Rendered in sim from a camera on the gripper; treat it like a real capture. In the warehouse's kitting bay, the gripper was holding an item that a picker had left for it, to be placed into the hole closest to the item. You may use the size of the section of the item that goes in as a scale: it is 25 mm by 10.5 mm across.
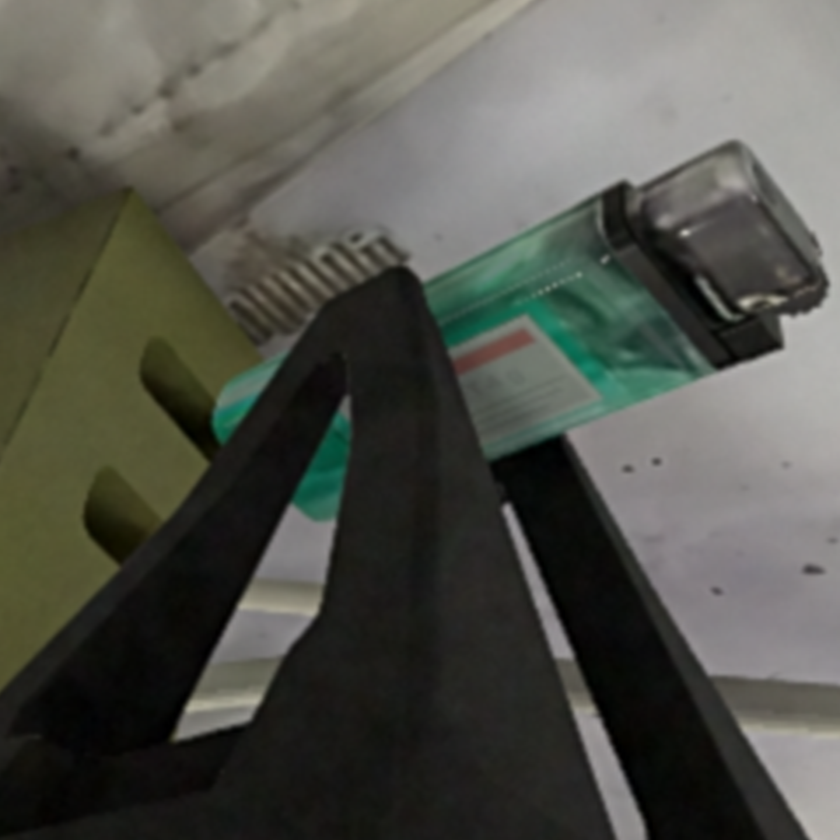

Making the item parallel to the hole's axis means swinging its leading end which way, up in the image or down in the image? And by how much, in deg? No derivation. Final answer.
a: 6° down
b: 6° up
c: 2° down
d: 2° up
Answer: b

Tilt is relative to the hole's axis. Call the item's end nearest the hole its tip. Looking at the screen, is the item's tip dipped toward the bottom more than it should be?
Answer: Yes

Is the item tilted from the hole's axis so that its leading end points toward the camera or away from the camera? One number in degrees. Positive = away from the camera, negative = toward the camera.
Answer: 12

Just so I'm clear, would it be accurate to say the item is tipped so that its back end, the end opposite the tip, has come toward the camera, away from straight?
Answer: Yes

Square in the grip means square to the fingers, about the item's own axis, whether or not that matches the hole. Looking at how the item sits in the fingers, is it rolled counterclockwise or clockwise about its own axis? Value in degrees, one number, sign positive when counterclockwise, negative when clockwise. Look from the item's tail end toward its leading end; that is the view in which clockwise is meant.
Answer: -6
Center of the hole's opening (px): (141, 541)
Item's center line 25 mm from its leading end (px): (407, 394)
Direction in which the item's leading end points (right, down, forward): [-0.75, 0.45, 0.48]
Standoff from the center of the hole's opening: 26.0 mm
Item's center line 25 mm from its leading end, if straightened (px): (431, 411)
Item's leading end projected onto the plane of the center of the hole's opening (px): (128, 493)
